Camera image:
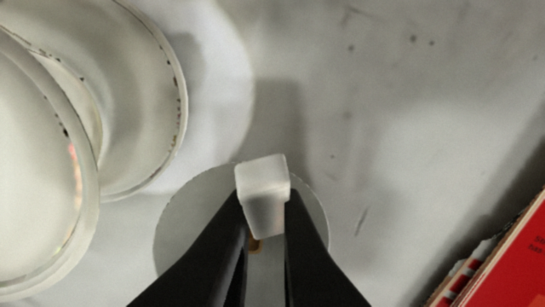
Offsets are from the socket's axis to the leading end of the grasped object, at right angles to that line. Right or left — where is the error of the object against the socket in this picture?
Right
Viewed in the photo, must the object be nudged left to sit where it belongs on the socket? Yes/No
Yes
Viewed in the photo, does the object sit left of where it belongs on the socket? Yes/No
No
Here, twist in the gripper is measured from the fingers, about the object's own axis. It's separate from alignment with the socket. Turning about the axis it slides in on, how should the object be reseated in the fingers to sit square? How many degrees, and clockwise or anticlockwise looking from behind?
11.1 degrees clockwise
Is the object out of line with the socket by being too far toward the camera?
Yes
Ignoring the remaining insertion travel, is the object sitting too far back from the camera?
No.
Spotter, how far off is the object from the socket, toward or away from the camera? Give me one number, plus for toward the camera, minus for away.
+7.8 mm
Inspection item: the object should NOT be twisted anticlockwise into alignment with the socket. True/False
True
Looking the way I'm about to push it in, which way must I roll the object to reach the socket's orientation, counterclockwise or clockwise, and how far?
Clockwise, 12.7°.
